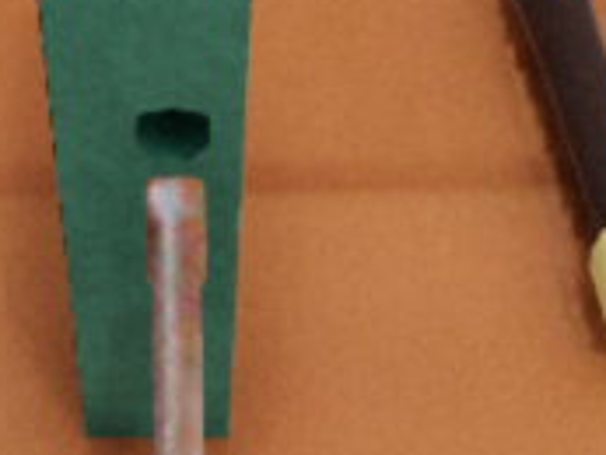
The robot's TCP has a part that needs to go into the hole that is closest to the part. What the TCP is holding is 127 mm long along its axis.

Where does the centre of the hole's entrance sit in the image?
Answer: (172, 136)

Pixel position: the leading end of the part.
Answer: (175, 184)

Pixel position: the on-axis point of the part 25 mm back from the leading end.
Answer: (178, 435)

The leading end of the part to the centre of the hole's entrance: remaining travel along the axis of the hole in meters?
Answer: 0.0076 m

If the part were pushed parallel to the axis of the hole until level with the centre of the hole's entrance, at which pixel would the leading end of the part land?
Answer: (175, 122)

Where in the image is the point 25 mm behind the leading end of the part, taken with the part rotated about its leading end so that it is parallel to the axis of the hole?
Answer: (175, 409)

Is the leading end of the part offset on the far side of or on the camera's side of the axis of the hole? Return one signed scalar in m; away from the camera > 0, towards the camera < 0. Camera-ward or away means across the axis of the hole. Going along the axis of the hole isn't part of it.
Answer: -0.0015

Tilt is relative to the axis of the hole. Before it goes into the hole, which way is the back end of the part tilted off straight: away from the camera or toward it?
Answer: The back end is tilted 8.5° away from the camera.

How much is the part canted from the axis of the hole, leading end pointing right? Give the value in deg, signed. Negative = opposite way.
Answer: -0.7
